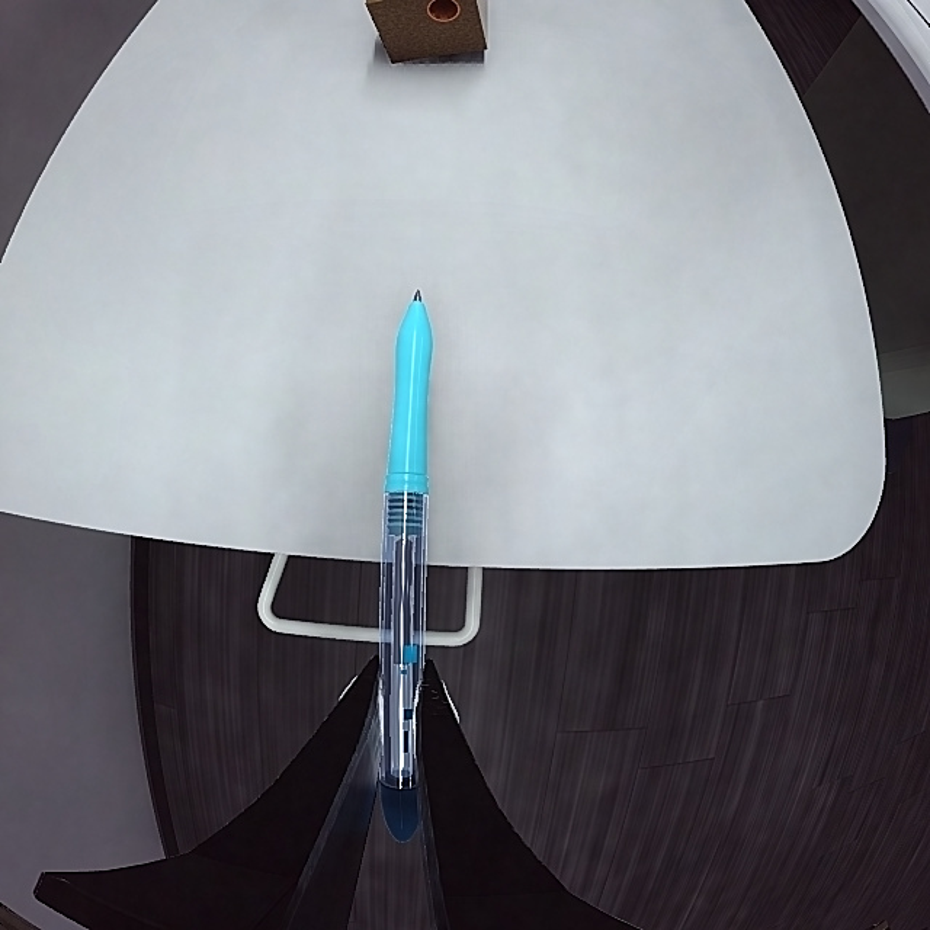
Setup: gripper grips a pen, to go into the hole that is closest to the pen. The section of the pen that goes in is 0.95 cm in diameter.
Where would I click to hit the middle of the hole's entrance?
(443, 9)
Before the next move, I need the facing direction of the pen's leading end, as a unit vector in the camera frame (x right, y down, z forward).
[0.02, -0.98, 0.21]
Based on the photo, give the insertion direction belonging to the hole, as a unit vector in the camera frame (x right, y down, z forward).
[0.03, -1.00, 0.08]
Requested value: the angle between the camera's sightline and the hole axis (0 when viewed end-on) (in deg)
31
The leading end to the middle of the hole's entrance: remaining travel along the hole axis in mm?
143 mm
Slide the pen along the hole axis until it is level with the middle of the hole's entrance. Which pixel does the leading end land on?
(444, 9)
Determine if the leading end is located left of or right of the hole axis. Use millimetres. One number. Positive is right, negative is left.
1
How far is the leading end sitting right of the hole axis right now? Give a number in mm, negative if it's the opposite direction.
1
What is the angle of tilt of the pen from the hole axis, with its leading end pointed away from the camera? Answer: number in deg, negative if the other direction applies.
8
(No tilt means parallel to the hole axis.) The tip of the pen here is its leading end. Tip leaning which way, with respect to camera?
Away from the camera.
